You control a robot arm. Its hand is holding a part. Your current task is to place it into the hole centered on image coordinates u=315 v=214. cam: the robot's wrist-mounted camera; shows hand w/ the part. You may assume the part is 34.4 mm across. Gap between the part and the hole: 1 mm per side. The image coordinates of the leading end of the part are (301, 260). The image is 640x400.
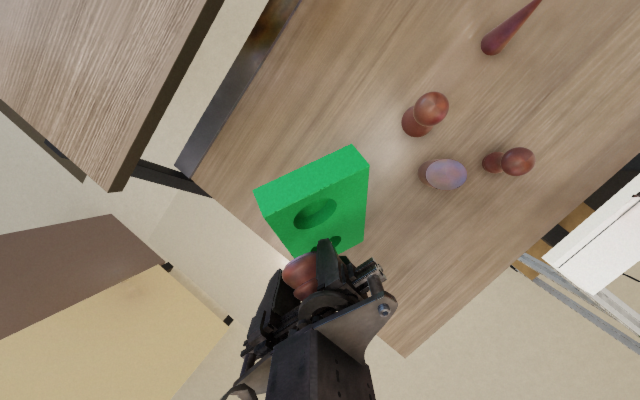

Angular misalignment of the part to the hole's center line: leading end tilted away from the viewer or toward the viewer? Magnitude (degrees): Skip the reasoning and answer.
4 deg toward
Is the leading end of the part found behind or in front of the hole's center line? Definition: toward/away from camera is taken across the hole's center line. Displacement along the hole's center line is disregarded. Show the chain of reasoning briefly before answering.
Leading end at (301, 260), hole at (315, 214)
Gap along the axis ≈ 23.9 mm
Pushed straight in, it lands at (289, 234)
Its miss has a component of 5.2 px away from the viewer
Scale that way ≈ 0.61 px/mm
Offset = 5.2 / 0.61 = 8.5 mm
Answer: behind
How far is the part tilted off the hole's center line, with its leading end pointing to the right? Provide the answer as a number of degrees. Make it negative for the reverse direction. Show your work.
Leading end at (301, 260)
20 mm back along its center line: (313, 286)
If it were straight, that would be at (313, 286)
The difference has a component of 0.5 px to the left
At about 1.48 px/mm, that's 0.5 / 1.48 = 0.3 mm
Its rear end leans asin(0.3 / 20) = 1° that way, so its leading end points to the right
Answer: 1
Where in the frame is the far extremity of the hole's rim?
(319, 224)
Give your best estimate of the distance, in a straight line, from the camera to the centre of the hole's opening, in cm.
17.6 cm
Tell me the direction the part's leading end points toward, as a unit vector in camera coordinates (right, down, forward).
[-0.43, -0.78, 0.45]
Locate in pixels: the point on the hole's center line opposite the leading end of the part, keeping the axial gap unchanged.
(330, 240)
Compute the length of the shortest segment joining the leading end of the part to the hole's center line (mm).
25.9
